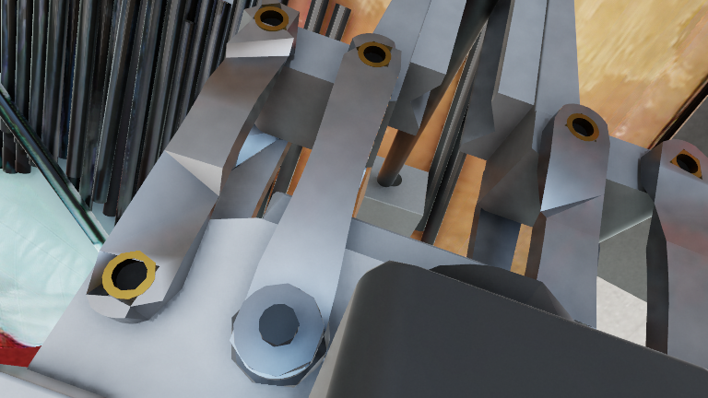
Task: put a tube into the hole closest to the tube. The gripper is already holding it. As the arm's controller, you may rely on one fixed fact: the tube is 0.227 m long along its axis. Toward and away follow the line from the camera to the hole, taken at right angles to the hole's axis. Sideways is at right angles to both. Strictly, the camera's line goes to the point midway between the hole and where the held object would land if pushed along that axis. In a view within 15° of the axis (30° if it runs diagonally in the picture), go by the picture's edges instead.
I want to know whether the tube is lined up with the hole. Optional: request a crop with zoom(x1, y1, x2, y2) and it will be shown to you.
zoom(320, 130, 420, 230)
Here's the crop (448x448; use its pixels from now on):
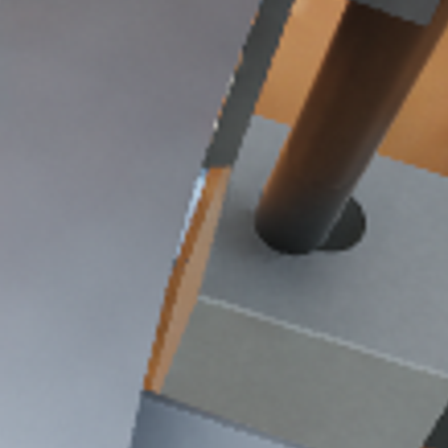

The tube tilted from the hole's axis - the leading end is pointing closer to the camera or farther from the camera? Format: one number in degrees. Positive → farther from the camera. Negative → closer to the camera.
22

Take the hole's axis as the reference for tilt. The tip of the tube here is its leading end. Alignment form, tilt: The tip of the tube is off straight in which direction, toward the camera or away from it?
The tip is off straight by 22° away from the camera.

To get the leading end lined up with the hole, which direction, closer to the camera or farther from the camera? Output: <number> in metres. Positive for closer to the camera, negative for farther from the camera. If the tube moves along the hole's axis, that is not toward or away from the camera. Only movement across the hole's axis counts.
-0.008

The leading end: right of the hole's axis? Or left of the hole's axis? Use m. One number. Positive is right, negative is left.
-0.002

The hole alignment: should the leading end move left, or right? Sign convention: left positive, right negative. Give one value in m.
-0.002

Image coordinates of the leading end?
[291, 223]

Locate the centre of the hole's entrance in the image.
[313, 211]

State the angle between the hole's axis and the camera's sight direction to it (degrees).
45°

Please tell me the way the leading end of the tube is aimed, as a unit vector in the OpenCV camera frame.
[-0.10, 0.30, 0.95]

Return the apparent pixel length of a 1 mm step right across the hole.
6.5

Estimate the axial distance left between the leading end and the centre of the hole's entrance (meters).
0.004 m

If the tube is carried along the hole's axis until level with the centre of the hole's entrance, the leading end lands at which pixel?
[282, 241]
